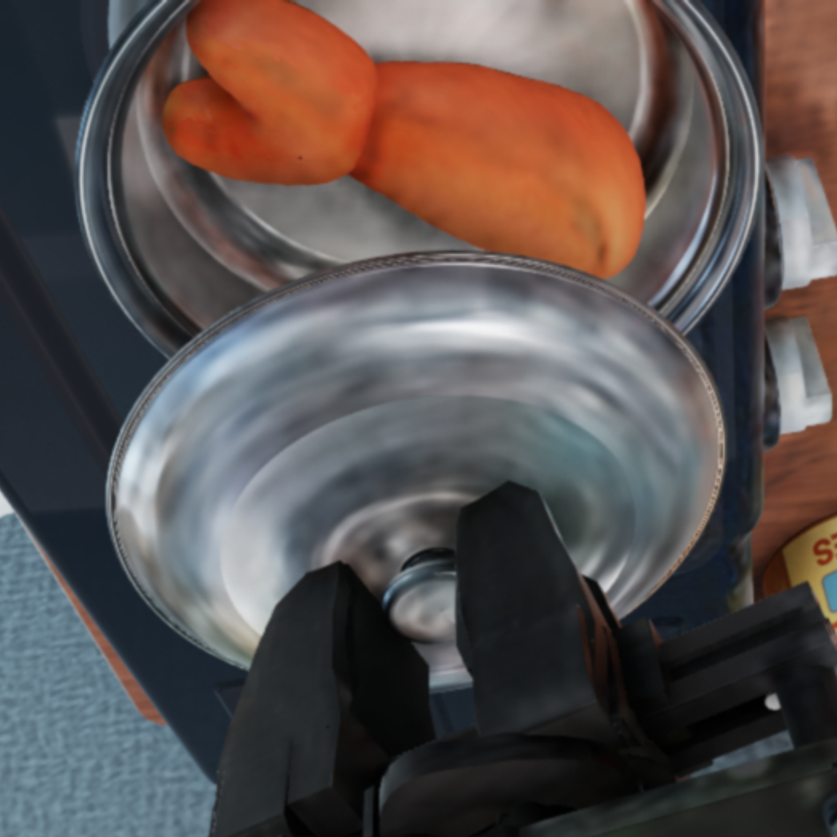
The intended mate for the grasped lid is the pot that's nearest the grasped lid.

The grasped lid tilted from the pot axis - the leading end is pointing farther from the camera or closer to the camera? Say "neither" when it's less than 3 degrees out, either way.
farther

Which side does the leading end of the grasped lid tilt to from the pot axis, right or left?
left

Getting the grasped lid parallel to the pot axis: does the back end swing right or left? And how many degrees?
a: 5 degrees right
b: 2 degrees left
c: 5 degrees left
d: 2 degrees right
c

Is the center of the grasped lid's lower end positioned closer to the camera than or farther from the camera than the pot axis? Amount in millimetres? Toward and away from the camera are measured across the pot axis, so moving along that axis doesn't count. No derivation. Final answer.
32.8 mm farther

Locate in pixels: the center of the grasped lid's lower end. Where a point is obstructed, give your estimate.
(421, 495)

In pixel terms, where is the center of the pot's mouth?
(420, 218)

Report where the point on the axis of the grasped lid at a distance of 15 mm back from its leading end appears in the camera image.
(433, 568)

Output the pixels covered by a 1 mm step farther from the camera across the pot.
5.2

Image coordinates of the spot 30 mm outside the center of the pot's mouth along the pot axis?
(429, 364)

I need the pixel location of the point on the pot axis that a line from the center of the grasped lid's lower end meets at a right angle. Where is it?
(428, 346)

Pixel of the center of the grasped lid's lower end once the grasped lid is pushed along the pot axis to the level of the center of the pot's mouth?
(414, 371)
